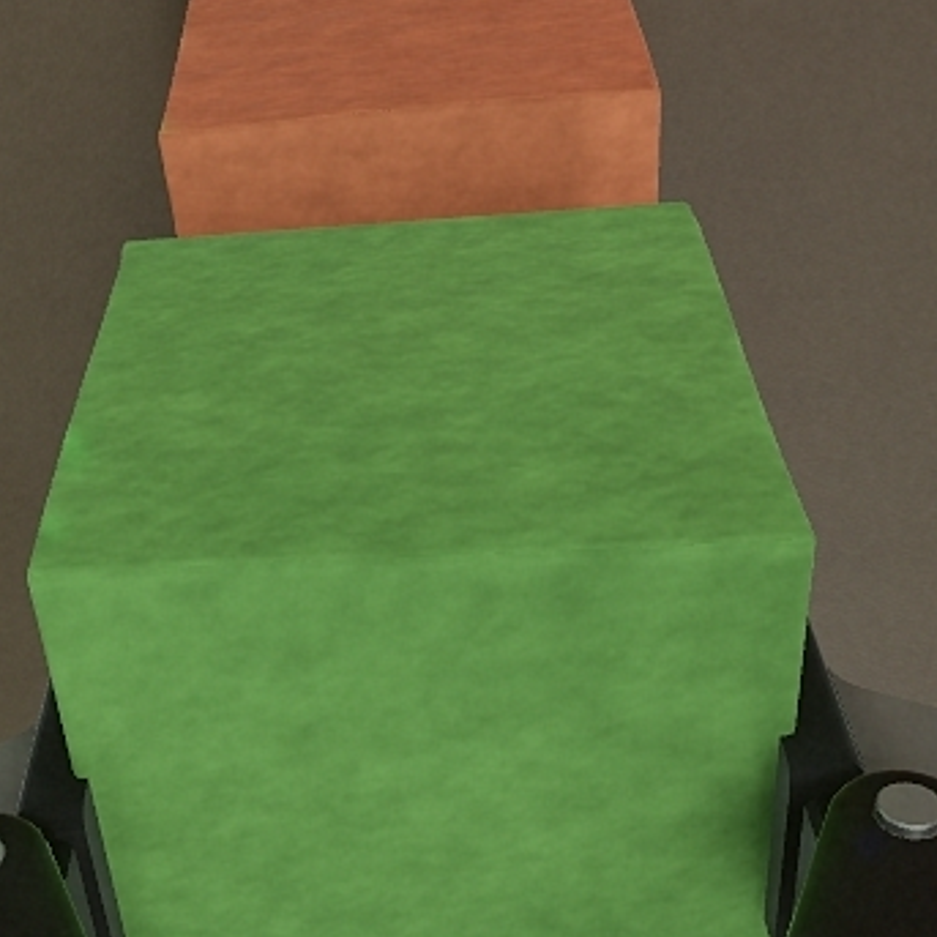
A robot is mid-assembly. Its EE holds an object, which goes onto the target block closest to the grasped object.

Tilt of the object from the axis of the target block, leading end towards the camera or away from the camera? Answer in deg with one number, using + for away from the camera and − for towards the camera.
+4
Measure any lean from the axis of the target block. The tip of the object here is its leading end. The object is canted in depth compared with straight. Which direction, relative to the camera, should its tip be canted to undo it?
Toward the camera
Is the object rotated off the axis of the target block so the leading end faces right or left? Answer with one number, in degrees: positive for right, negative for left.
-1
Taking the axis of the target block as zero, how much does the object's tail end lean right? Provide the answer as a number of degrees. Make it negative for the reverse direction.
+1
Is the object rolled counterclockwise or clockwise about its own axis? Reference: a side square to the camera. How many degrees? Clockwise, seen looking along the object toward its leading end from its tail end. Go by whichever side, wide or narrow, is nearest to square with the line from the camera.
1 degree counterclockwise
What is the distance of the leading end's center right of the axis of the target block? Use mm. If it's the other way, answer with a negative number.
-1.1
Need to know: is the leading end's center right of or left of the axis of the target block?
left
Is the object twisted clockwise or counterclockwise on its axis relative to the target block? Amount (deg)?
1 degree clockwise
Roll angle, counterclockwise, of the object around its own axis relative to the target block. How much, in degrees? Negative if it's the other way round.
-1
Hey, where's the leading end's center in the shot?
[416, 455]
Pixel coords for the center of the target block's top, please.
[422, 322]
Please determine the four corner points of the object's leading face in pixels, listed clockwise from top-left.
[122, 238], [689, 198], [667, 640], [195, 664]
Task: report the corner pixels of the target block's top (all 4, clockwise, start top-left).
[152, 129], [664, 82], [654, 488], [227, 517]
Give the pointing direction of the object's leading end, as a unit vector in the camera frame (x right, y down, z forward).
[0.03, -0.58, 0.82]
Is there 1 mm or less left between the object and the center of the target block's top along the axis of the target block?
no
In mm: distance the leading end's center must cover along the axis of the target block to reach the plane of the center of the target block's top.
29.1 mm
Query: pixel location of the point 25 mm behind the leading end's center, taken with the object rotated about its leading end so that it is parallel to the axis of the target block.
[419, 596]
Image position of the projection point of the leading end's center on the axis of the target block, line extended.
[426, 455]
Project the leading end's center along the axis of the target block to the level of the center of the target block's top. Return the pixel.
[414, 322]
